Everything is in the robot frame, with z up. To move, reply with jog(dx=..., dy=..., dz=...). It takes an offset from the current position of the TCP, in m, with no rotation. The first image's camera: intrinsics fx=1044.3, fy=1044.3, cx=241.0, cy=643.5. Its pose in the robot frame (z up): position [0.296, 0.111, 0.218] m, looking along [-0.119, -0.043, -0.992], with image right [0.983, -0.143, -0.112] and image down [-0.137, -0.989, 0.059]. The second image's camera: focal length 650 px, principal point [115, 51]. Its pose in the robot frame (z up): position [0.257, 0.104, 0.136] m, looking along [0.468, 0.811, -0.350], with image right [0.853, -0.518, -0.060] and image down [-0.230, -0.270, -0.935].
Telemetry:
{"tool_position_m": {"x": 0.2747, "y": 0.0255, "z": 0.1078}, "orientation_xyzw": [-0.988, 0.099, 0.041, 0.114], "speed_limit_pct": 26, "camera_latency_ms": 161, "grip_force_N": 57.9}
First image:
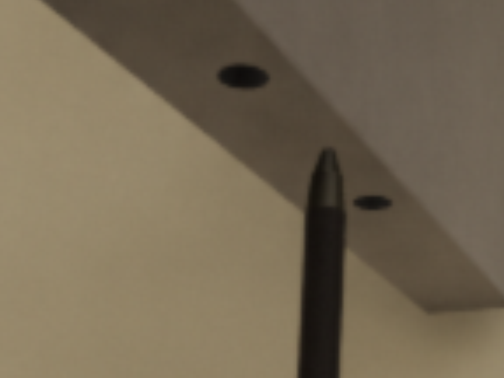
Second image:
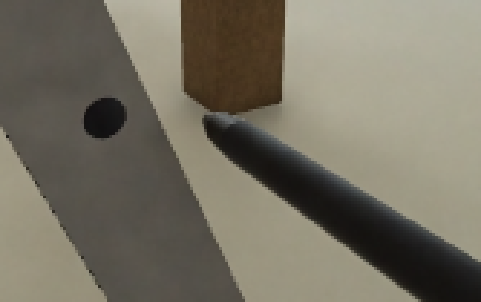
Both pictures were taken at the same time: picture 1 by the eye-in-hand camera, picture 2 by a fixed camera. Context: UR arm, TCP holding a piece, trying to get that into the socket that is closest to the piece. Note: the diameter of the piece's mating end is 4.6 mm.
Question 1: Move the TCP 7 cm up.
jog(dx=0.0000, dy=0.0000, dz=0.0700)

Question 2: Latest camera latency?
161 ms
